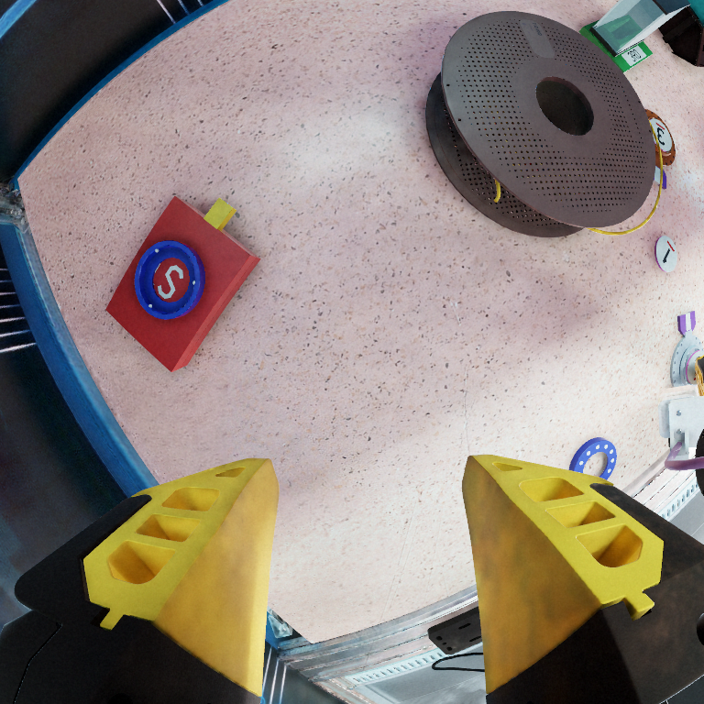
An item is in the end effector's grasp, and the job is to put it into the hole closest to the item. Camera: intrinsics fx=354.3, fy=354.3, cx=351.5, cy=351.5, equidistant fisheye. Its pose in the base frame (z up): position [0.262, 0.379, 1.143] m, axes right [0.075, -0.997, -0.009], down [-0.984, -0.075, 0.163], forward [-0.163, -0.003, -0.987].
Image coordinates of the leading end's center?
[696, 367]
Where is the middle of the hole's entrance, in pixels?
[693, 366]
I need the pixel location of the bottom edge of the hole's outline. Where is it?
[689, 384]
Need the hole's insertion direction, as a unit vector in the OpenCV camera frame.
[0.01, -0.16, 0.99]
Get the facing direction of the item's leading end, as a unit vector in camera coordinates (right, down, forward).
[0.18, -0.21, 0.96]
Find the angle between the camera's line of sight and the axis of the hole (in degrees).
55.7°
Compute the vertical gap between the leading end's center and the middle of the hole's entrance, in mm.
5.0 mm
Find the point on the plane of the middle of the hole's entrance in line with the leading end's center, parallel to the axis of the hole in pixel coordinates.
[693, 366]
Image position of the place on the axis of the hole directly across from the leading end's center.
[696, 367]
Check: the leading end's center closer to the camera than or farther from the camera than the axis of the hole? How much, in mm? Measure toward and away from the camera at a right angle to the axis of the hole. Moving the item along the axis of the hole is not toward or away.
Unclear from this view: probably between 8.0 mm closer and 2.0 mm farther. I'd look again from closer, or from another side.
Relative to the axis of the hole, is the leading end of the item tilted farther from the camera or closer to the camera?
farther
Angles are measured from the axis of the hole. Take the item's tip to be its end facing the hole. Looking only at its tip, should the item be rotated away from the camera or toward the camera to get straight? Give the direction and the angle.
Toward the camera, 9.2°
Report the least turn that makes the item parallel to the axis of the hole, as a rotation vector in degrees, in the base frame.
[9, 4, 0]
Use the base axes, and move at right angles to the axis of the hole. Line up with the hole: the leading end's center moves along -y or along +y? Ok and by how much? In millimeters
Can't tell exactly from this view: somewhere between 6.0 mm -y and 5.0 mm +y. I'd look again from closer, or from another side.
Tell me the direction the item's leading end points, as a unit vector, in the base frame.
[0.06, -0.16, -0.98]
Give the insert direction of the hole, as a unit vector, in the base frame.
[0.00, 0.00, -1.00]
